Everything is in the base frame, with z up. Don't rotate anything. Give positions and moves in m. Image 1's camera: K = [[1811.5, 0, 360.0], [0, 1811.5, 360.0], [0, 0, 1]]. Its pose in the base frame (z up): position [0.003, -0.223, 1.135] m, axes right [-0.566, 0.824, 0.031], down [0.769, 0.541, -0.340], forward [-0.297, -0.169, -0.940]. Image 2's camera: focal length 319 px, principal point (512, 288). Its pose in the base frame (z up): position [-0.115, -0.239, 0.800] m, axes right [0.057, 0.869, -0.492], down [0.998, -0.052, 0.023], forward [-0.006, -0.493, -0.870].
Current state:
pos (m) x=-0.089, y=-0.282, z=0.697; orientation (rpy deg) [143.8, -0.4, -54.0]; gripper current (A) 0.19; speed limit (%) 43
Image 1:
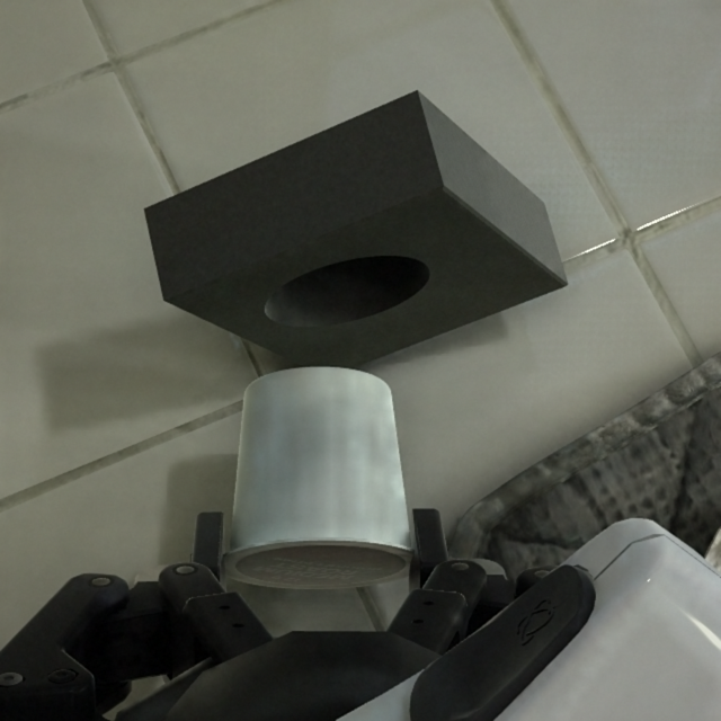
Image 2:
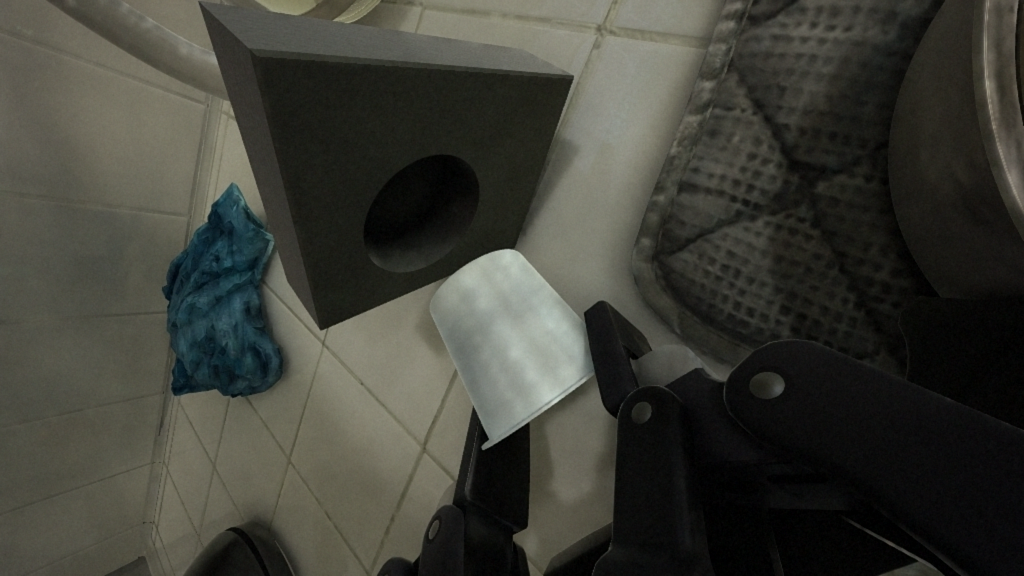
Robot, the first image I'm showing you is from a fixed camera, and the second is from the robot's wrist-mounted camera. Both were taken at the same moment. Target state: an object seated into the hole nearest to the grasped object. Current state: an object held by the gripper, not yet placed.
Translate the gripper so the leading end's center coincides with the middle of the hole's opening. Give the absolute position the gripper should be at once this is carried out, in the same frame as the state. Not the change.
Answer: x=-0.109, y=-0.287, z=0.713
